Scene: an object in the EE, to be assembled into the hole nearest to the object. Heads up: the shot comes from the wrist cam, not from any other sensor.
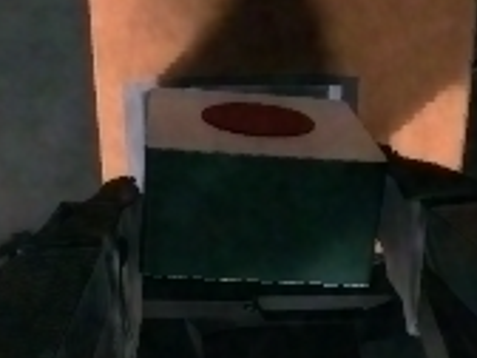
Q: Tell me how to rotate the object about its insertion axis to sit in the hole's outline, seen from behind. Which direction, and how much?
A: Counterclockwise, 5.9 degrees
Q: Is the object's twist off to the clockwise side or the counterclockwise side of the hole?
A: clockwise
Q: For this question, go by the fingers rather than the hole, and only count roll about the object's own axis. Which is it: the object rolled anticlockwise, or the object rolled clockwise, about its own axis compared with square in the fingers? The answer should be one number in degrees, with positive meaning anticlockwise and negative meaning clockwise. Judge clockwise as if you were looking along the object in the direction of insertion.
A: -8.9
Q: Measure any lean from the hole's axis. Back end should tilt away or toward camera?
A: away
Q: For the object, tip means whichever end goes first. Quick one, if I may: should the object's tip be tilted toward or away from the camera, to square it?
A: Toward
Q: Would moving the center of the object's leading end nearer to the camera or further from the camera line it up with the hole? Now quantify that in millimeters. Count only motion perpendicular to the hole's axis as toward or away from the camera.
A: 0.0 mm
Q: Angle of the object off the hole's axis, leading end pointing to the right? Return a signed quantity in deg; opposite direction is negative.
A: -1.4
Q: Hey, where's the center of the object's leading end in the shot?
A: [243, 146]
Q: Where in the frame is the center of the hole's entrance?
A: [241, 140]
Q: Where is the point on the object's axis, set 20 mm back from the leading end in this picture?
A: [252, 183]
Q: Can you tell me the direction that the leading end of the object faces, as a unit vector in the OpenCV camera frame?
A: [-0.04, -0.31, 0.95]
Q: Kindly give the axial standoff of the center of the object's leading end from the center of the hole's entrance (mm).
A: 2.6 mm
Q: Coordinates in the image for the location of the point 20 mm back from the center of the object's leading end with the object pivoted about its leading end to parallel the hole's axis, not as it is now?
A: [252, 201]
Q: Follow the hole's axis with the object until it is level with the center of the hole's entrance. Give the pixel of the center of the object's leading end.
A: [242, 140]
